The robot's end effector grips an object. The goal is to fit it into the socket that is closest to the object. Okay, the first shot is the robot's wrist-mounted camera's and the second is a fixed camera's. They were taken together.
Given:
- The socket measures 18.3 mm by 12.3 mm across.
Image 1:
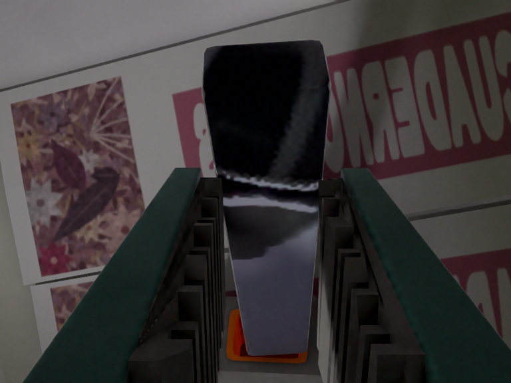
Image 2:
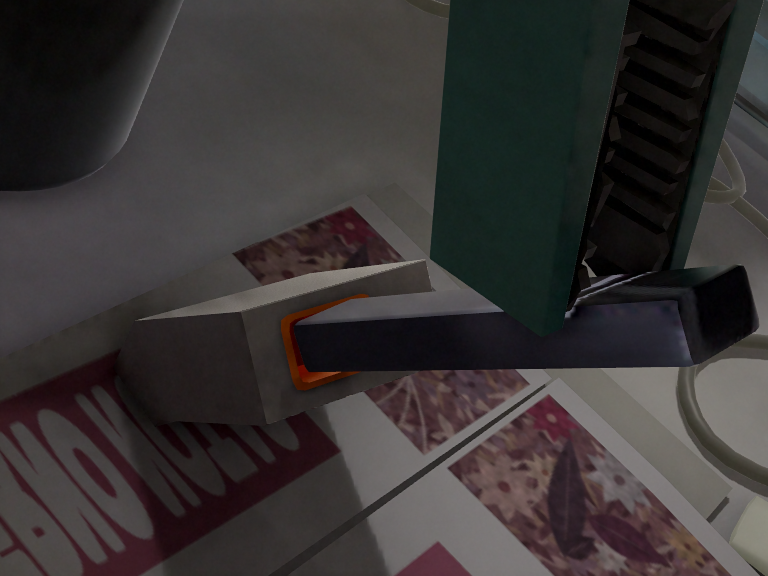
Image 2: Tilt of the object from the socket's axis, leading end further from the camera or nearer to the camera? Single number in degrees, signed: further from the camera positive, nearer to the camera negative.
-0.7
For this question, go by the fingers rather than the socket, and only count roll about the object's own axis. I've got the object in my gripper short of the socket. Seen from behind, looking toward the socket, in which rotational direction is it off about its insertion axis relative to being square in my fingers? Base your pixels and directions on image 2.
Counter-clockwise
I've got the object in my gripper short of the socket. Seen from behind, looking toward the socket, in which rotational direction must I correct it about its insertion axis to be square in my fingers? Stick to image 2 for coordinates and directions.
Clockwise
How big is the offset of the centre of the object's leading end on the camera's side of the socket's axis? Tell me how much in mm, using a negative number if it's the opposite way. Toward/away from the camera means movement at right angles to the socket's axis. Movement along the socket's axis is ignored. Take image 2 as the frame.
2.8
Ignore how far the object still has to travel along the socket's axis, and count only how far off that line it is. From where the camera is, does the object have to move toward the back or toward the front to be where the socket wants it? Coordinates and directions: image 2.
back
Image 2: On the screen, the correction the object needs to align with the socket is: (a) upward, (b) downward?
(b) downward
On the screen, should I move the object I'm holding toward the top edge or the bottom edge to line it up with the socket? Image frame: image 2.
bottom
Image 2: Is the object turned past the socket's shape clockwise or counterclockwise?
counterclockwise
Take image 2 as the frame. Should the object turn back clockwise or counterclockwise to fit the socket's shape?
clockwise
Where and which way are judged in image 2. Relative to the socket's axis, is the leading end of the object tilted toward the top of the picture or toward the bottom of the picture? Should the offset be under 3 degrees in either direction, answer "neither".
neither
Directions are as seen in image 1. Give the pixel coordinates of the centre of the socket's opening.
(267, 335)
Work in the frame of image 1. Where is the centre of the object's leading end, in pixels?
(276, 337)
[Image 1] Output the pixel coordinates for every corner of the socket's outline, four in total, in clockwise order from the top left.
(235, 312), (301, 315), (301, 359), (232, 356)
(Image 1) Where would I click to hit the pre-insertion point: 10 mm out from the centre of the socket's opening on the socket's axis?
(266, 320)
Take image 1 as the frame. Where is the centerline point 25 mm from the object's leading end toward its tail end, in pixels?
(274, 296)
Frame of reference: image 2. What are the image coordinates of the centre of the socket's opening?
(333, 341)
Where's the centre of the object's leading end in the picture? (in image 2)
(330, 335)
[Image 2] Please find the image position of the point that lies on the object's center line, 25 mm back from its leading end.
(412, 330)
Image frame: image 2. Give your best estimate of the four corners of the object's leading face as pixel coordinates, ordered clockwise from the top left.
(288, 324), (354, 296), (369, 345), (304, 375)
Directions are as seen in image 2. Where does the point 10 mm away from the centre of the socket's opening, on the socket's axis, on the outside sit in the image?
(363, 339)
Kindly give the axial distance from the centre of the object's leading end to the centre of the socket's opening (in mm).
3.1
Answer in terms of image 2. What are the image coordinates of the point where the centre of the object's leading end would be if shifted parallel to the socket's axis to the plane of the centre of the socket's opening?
(321, 335)
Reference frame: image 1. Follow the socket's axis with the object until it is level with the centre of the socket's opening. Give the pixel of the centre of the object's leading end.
(276, 341)
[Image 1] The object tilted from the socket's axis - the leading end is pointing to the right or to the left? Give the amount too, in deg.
0.7 degrees right
